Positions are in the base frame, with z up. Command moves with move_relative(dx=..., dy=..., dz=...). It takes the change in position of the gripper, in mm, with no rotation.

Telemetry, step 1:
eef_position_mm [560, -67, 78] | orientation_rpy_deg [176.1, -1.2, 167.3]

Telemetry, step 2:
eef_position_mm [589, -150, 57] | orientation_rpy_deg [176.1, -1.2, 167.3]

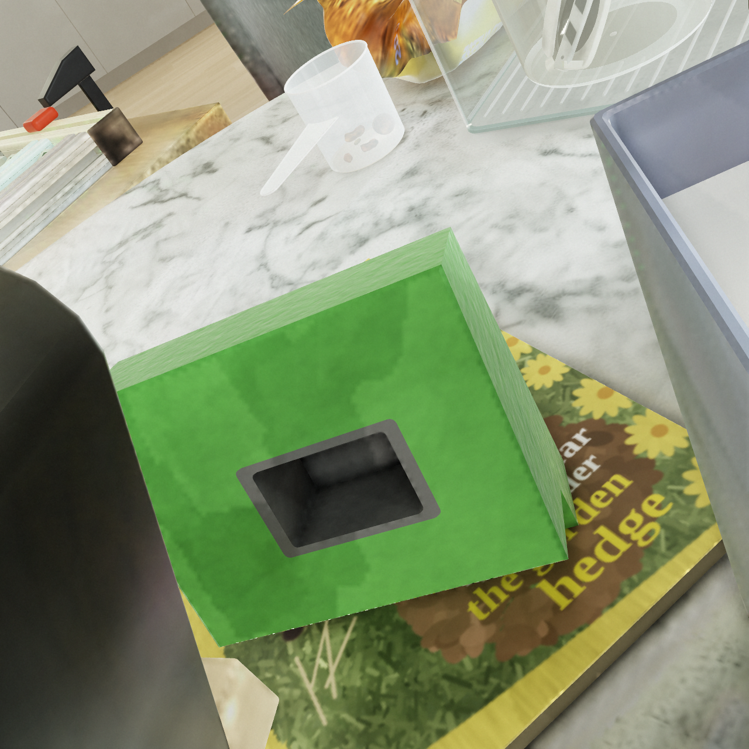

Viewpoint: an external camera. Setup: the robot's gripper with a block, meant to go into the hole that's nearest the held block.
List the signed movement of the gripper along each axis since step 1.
[29, -83, -21]
